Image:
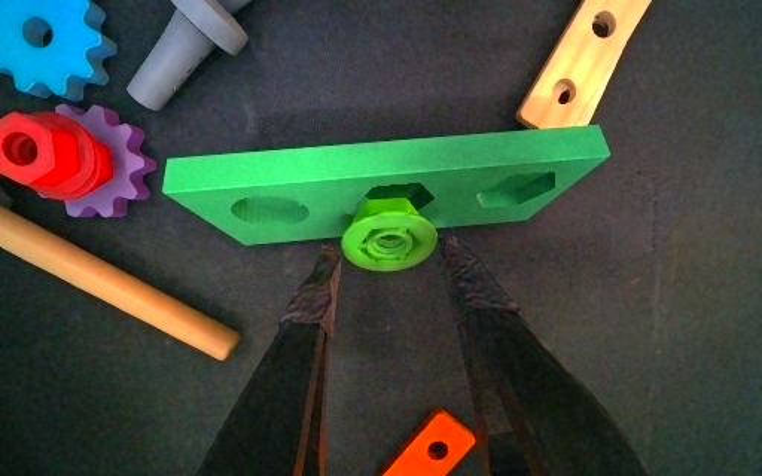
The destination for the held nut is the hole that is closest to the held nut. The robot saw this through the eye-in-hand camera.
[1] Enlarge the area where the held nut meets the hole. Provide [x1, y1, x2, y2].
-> [280, 110, 470, 300]
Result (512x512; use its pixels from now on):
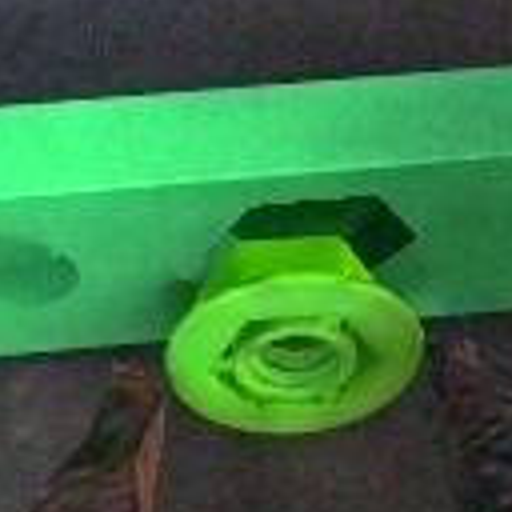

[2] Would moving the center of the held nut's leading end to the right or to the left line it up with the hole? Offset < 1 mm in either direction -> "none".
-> Right

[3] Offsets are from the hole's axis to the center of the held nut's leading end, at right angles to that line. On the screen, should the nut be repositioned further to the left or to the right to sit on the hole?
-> It should be repositioned further to the right.

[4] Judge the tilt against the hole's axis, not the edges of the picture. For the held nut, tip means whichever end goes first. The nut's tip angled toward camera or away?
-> away

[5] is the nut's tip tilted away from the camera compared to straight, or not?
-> yes
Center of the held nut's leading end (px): (287,297)
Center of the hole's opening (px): (310,247)
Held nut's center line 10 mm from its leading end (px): (293,352)
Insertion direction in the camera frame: [-0.09, -0.95, 0.31]
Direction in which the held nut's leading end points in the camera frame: [-0.07, -0.78, 0.62]
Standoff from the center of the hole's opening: 7.6 mm
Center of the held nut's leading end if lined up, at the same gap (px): (315,295)
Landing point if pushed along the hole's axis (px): (282,250)
